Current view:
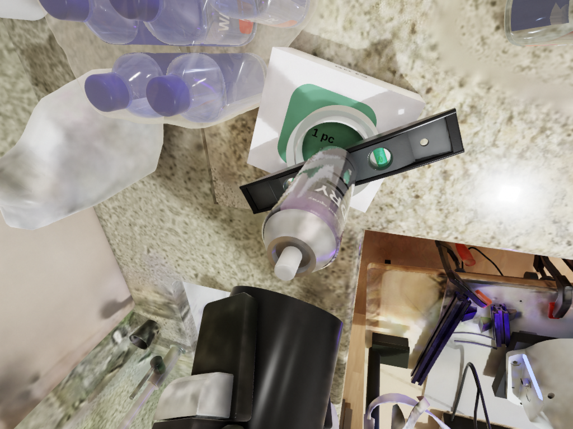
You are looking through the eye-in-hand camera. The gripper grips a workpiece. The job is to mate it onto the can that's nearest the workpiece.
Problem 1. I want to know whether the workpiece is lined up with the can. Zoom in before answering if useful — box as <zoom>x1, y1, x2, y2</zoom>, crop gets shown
<zoom>130, 199, 360, 429</zoom>
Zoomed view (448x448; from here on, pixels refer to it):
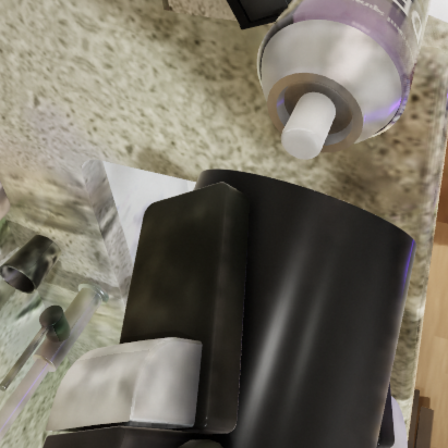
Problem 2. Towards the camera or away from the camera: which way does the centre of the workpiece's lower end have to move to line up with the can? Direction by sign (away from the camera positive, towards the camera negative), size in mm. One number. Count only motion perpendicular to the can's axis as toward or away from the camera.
+7.2
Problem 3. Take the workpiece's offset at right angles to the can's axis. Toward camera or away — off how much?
7.2 mm toward the camera.
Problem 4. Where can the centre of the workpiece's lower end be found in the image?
[305, 212]
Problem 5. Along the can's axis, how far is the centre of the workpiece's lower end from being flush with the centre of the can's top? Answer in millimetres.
25.5 mm
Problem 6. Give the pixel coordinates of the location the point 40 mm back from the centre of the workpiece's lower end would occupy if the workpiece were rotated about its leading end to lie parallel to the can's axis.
[234, 392]
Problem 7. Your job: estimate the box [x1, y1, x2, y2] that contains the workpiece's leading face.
[200, 167, 417, 250]
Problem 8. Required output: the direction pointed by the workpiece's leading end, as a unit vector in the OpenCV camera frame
[0.30, -0.83, 0.46]
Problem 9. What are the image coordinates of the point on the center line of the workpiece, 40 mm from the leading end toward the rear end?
[243, 413]
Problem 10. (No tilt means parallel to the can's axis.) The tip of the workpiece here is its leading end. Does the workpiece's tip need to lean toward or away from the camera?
It needs to lean away from the camera.
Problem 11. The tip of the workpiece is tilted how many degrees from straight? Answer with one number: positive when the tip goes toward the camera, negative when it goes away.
+28°
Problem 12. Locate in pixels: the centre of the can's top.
[299, 145]
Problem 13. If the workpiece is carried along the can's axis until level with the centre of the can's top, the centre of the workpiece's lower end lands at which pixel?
[333, 139]
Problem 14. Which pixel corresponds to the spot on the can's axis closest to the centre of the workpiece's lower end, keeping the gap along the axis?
[266, 215]
